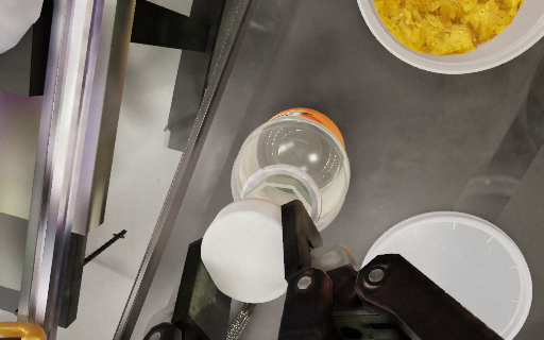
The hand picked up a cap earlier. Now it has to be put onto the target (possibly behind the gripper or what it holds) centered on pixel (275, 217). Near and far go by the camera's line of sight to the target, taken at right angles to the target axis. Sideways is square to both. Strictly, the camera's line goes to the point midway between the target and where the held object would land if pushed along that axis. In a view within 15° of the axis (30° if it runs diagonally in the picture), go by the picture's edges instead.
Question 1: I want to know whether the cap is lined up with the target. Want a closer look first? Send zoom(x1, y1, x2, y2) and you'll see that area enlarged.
zoom(170, 160, 320, 310)
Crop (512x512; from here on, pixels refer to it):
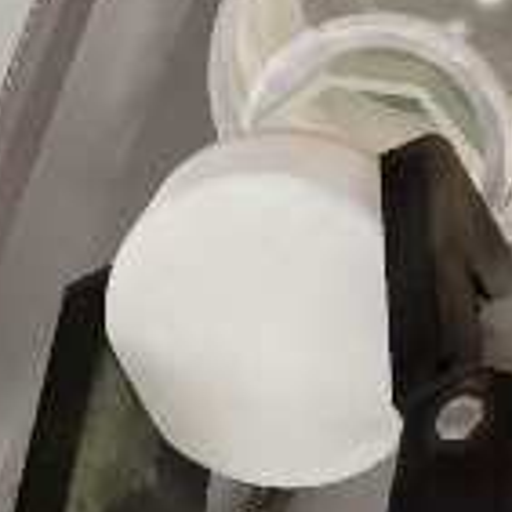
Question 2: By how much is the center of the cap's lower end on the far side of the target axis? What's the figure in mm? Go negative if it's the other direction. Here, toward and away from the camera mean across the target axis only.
+6.6
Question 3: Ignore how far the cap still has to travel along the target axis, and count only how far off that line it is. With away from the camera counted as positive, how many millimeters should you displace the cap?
-6.6 mm
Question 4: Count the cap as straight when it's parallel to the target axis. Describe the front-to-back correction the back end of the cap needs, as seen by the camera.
Leaning toward the camera
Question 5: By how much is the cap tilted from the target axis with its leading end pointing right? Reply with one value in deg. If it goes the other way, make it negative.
+1
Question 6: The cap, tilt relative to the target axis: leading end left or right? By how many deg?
Right, 1 deg
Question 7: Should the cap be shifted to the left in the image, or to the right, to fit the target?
It should be shifted to the right.
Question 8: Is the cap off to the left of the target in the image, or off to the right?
It's off to the left.
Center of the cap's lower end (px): [294, 278]
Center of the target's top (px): [362, 193]
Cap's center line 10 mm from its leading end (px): [275, 320]
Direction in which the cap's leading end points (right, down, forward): [0.16, -0.26, 0.95]
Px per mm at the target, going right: 8.7
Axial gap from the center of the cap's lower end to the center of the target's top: 14.4 mm
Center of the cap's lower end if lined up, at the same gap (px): [346, 237]
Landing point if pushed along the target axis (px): [314, 232]
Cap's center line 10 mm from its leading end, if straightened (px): [279, 316]
